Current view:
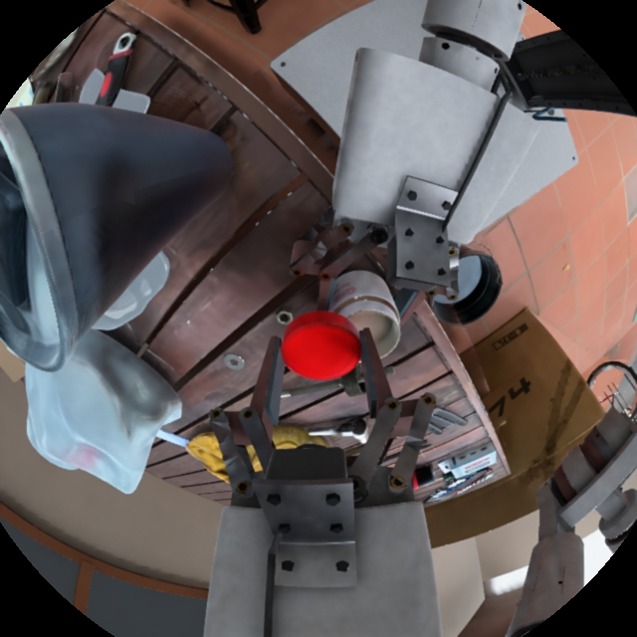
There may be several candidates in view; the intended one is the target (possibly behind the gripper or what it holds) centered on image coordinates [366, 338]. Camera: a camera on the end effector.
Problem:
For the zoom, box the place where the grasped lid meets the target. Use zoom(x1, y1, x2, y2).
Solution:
zoom(170, 220, 450, 500)
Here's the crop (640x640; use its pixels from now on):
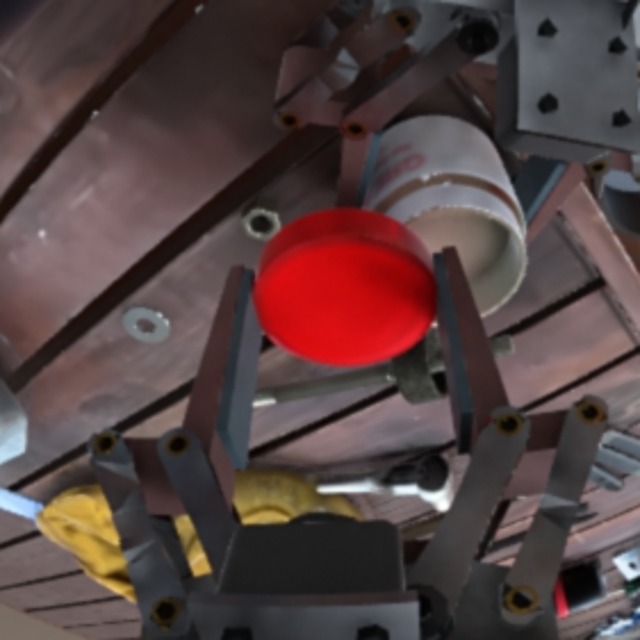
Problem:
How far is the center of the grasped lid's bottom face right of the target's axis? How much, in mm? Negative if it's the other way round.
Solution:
-33.3
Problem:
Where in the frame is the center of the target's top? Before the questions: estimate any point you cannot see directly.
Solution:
(450, 272)
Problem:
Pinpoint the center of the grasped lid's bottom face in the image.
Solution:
(345, 279)
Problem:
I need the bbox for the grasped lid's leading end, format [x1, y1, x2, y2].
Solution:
[256, 207, 434, 339]
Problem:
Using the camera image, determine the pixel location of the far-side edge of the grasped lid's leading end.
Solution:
(356, 338)
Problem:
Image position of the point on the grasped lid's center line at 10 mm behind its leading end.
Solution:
(345, 302)
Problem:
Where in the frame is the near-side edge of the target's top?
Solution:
(447, 206)
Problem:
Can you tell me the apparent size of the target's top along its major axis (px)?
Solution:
157 px
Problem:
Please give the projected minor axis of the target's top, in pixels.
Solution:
118 px
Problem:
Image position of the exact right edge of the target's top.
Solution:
(527, 263)
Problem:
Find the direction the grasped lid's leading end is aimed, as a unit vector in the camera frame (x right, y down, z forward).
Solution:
[0.00, -0.61, 0.79]
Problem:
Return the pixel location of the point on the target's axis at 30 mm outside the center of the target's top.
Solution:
(463, 340)
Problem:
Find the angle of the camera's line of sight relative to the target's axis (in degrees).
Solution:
42°
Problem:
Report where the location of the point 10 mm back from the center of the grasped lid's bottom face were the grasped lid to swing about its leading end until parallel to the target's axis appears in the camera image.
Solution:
(345, 301)
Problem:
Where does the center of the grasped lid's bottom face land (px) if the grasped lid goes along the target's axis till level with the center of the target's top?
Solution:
(345, 273)
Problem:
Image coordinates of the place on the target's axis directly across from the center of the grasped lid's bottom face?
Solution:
(451, 278)
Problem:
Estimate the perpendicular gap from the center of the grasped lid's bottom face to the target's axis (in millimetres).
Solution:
33.5 mm
